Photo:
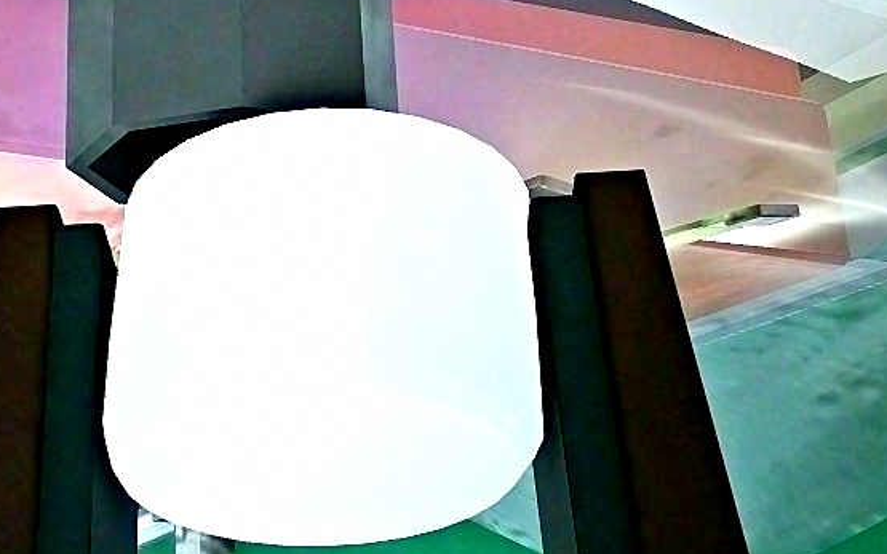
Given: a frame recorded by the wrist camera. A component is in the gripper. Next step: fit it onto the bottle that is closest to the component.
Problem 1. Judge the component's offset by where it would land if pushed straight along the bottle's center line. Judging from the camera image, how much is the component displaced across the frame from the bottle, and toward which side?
6 mm toward the right
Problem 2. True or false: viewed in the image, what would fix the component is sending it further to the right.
False
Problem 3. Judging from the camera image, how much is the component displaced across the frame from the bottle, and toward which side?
6 mm toward the right
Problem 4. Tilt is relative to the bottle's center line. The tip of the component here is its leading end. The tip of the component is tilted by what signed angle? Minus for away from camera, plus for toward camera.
-14°
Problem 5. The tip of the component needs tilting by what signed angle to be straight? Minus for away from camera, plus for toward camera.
+14°
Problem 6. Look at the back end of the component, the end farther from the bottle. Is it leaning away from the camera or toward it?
Toward it
